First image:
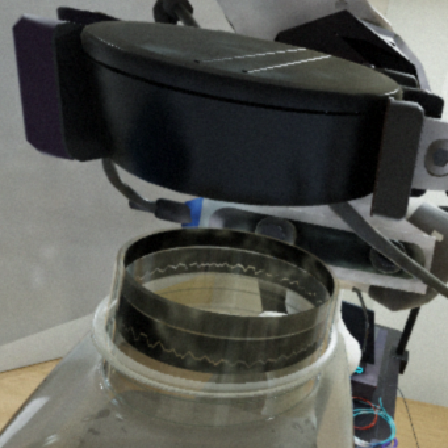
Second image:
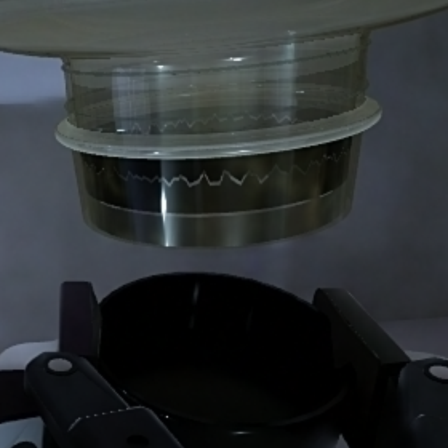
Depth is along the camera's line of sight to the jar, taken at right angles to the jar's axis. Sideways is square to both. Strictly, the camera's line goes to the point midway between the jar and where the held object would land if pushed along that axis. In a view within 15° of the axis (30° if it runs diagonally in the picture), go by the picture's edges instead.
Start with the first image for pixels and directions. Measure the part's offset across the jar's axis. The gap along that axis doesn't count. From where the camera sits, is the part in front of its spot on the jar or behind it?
in front
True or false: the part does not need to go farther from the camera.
False
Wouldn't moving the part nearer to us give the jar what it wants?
No
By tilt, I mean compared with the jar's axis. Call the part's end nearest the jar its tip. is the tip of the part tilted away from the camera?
yes
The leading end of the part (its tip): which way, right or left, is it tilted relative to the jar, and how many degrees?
Right, 9°
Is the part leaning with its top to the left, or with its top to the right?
Top to the left
